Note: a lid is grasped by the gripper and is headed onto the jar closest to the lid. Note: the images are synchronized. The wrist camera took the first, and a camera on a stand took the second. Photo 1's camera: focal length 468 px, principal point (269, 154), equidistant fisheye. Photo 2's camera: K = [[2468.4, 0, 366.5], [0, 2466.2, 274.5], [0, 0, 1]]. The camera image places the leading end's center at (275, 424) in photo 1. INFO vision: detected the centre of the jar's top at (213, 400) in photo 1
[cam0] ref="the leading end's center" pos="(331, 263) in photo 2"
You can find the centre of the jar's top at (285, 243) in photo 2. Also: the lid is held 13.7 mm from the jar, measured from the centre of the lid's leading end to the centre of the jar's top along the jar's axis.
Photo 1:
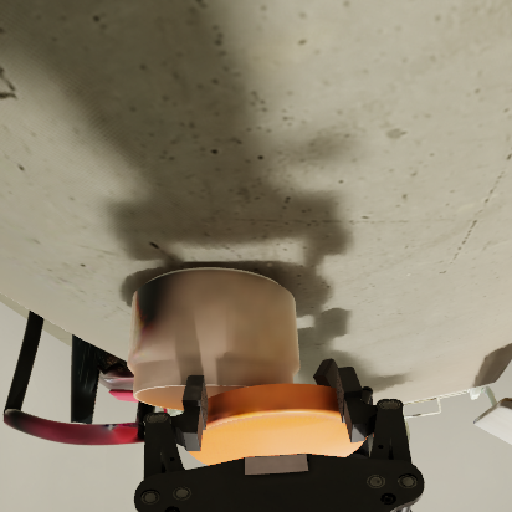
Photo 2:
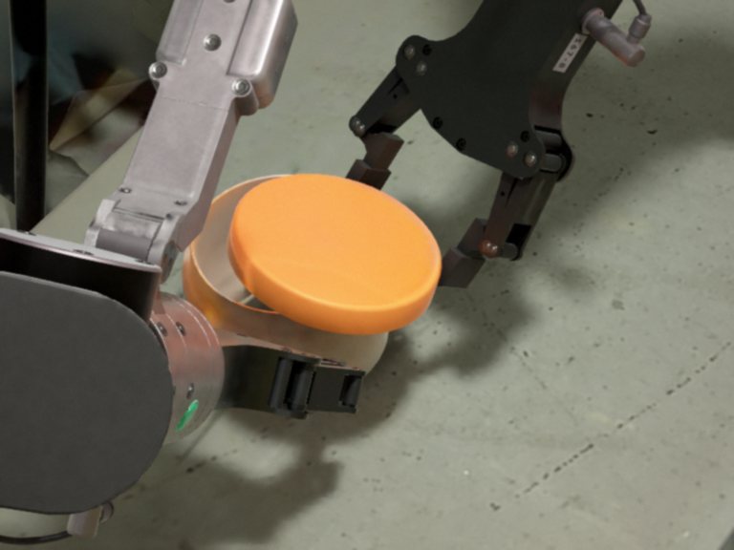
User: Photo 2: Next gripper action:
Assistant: Tilt the lid's back end 13.7° left and 9.2° to the near side, pivoting on its leading end. Shift the lid 19 mm left and 24 mm to the far side. Then guide it straight on.
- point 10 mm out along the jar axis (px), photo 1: (213, 419)
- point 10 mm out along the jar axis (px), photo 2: (285, 227)
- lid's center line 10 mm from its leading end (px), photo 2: (336, 245)
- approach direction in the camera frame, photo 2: [-0.01, 0.67, 0.74]
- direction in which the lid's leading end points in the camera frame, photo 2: [-0.25, 0.76, 0.60]
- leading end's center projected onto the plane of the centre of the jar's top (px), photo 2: (331, 285)
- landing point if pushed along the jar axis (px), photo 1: (274, 398)
